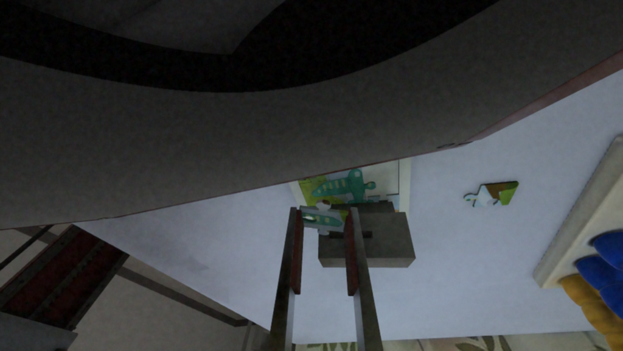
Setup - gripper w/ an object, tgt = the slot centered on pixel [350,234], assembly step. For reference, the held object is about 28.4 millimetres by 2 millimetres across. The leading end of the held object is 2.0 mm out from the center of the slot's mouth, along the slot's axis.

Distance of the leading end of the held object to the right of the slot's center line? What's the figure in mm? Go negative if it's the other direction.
-18.6
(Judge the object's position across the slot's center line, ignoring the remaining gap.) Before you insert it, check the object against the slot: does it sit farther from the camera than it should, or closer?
Farther
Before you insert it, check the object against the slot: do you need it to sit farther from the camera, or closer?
Closer
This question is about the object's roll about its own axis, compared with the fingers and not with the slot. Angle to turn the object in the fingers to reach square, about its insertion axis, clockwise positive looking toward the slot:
-7°
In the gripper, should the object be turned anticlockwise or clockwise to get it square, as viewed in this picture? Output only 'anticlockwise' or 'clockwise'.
anticlockwise
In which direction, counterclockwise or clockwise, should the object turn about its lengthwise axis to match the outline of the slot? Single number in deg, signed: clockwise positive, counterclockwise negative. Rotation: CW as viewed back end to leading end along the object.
-6
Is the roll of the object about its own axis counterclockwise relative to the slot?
No
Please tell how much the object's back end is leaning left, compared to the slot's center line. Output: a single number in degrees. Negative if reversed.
-7
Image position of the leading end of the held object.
(323, 233)
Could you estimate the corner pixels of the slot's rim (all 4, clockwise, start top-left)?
(328, 232), (372, 231), (373, 237), (328, 238)
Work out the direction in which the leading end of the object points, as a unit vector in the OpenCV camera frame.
[0.04, 0.58, 0.81]
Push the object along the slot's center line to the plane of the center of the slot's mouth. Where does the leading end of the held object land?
(323, 234)
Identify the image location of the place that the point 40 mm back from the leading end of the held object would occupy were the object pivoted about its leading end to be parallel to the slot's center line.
(314, 209)
